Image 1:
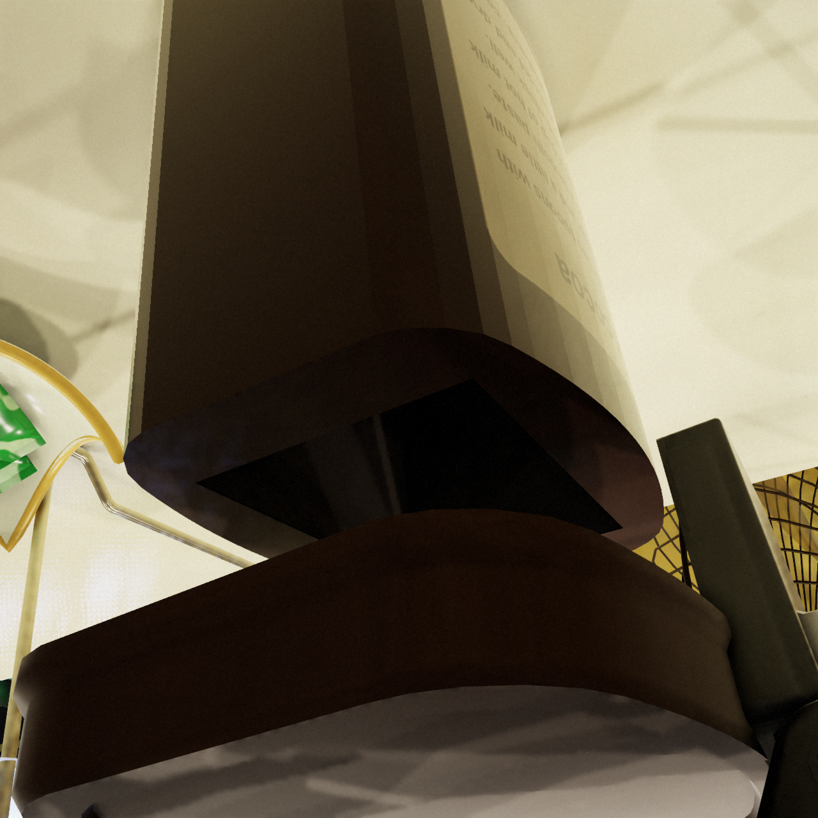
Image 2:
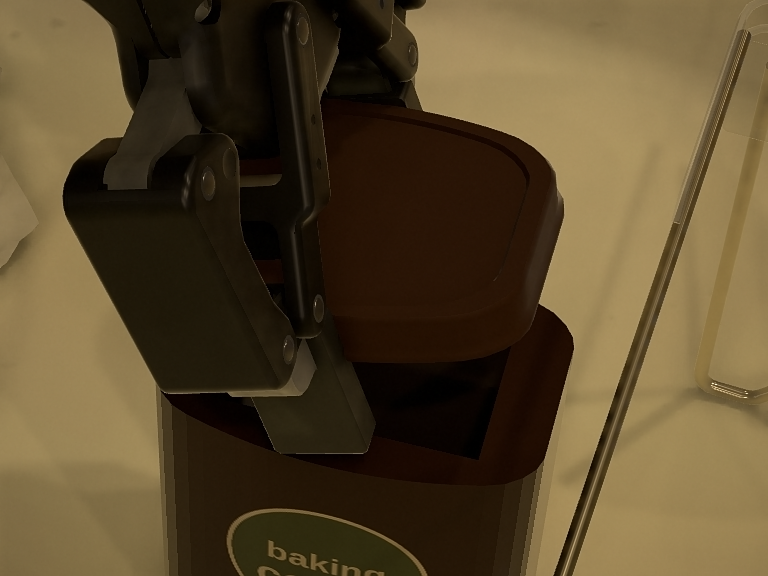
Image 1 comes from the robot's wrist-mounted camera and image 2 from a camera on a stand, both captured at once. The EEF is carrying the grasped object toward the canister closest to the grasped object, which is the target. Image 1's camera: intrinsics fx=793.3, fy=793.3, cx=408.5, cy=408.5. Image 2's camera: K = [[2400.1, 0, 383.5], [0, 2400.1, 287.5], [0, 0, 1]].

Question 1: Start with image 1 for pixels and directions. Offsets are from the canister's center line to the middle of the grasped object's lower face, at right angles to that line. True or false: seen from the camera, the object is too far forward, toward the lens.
True
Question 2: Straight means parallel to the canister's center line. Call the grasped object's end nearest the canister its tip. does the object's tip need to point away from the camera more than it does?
no
